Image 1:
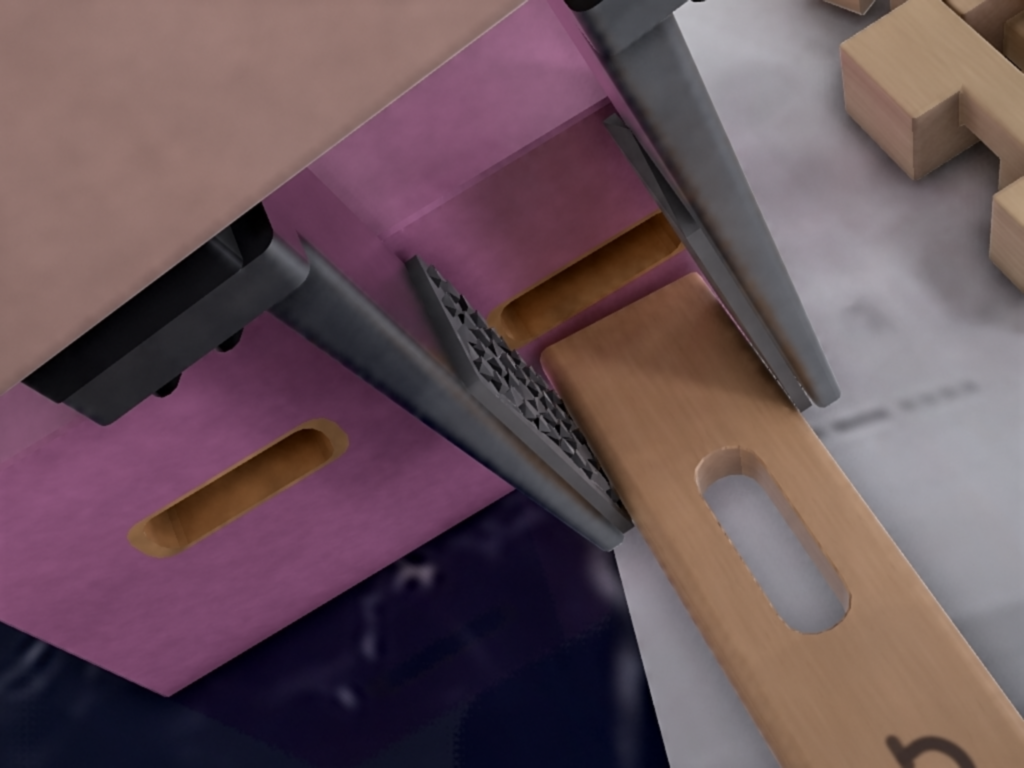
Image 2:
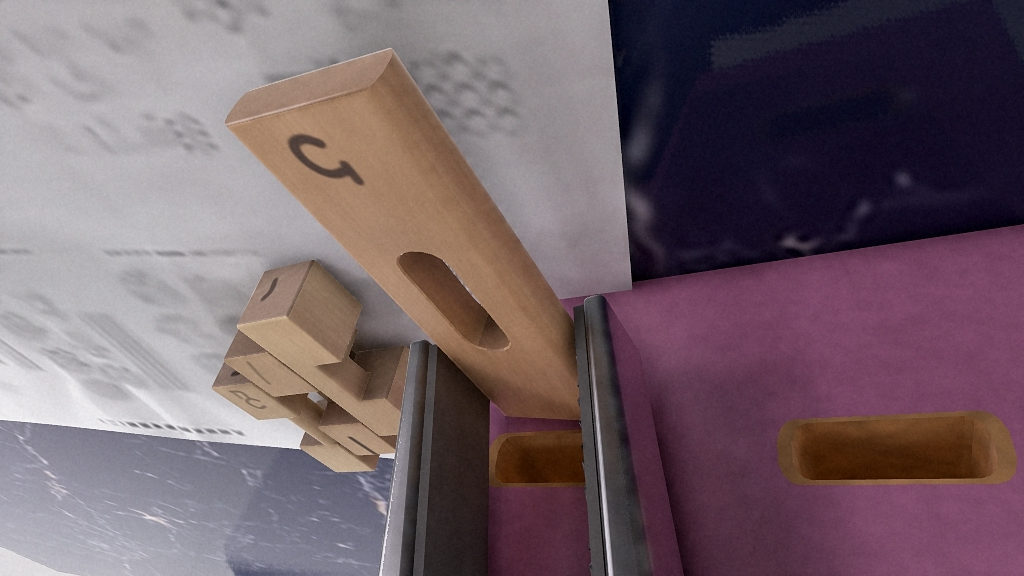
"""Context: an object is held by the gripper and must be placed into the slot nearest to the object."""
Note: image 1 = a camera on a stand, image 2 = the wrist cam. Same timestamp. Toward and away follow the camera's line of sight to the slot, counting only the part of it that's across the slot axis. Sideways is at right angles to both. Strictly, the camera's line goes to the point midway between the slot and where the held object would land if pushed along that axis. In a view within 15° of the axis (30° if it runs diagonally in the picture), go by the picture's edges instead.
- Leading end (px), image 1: (622, 323)
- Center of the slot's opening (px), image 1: (592, 277)
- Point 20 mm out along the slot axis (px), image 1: (656, 373)
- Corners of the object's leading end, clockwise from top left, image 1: (536, 350), (699, 265), (703, 298), (546, 380)
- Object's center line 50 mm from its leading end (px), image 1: (789, 576)
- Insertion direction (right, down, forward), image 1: [-0.43, -0.74, 0.52]
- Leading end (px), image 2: (559, 401)
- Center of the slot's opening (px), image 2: (559, 457)
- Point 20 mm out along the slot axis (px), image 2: (520, 414)
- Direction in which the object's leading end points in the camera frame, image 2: [0.43, 0.59, 0.69]
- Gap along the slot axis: 2.1 mm
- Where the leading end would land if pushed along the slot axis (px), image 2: (562, 406)
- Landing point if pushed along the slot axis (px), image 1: (615, 314)
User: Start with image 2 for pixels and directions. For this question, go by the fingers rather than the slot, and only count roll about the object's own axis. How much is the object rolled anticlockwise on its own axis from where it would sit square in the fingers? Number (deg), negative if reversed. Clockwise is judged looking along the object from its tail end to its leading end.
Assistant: -14
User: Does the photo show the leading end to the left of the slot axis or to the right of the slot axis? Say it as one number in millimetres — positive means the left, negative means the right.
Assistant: -8.0
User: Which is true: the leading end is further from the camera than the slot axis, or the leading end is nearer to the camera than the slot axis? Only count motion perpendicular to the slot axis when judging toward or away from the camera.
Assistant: Further
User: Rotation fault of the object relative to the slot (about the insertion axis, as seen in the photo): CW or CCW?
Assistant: CW
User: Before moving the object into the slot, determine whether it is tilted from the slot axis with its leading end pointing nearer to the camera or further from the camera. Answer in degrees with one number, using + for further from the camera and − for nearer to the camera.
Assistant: 1
